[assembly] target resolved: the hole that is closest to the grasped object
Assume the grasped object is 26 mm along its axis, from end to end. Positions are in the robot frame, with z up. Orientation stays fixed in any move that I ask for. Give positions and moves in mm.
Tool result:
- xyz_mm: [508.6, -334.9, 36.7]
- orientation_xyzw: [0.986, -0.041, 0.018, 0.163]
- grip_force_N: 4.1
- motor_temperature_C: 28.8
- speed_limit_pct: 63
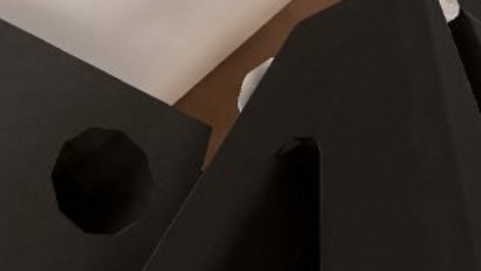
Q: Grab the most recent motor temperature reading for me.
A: 28.8 C
